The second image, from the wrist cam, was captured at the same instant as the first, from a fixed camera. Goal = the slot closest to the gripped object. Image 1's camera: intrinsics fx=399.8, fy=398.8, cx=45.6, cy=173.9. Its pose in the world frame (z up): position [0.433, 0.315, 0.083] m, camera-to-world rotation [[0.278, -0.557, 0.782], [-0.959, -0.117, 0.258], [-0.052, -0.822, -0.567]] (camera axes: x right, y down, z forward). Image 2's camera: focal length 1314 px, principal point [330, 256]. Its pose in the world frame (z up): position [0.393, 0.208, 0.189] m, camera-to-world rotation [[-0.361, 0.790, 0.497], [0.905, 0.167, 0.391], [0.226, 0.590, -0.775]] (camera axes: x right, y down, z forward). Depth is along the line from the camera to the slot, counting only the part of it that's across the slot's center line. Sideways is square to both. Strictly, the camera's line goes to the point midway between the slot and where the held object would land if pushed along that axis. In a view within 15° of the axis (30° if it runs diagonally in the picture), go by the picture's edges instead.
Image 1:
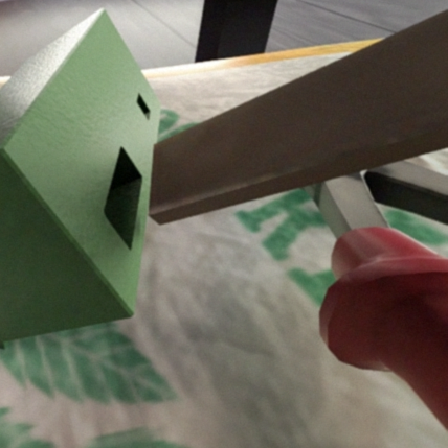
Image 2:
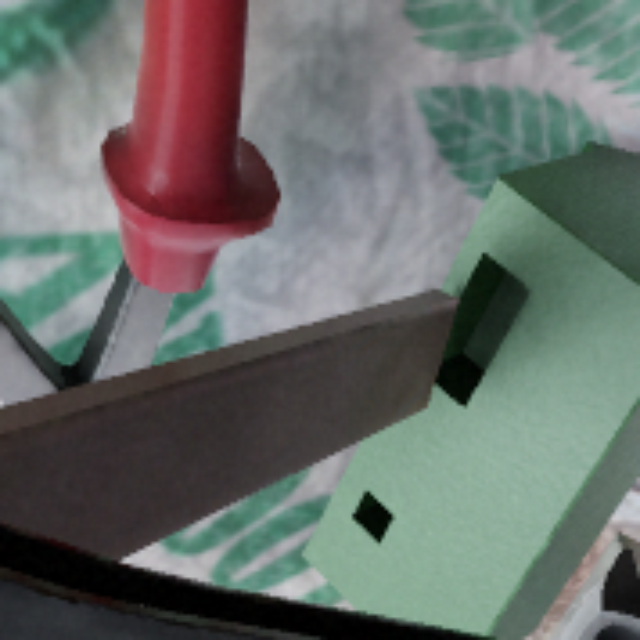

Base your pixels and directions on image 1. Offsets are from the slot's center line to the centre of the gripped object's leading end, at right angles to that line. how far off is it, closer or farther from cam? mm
farther, 6 mm

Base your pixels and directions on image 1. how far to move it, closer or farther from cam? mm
closer, 6 mm

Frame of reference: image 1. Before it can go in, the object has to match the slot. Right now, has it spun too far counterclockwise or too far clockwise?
counterclockwise

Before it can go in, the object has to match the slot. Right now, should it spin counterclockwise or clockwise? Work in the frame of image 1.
clockwise

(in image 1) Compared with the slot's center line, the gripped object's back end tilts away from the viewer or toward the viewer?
Toward

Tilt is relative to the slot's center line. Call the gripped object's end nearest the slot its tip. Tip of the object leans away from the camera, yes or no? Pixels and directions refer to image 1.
Yes
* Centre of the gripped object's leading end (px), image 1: [154, 182]
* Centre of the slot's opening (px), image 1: [125, 192]
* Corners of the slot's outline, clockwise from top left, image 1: [121, 144], [142, 177], [130, 251], [102, 213]
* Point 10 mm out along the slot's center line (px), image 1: [167, 176]
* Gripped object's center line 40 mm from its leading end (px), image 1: [363, 104]
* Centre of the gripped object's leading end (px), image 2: [432, 349]
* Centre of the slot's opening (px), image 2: [473, 332]
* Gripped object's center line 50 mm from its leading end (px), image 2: [281, 409]
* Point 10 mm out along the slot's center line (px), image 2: [441, 346]
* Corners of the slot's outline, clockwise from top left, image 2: [483, 251], [532, 290], [464, 409], [420, 371]
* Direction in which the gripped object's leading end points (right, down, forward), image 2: [0.49, -0.10, 0.87]
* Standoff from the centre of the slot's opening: 5 mm
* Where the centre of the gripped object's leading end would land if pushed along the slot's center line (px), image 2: [449, 342]
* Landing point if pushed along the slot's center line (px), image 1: [134, 190]

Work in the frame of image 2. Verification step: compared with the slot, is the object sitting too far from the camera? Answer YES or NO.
YES
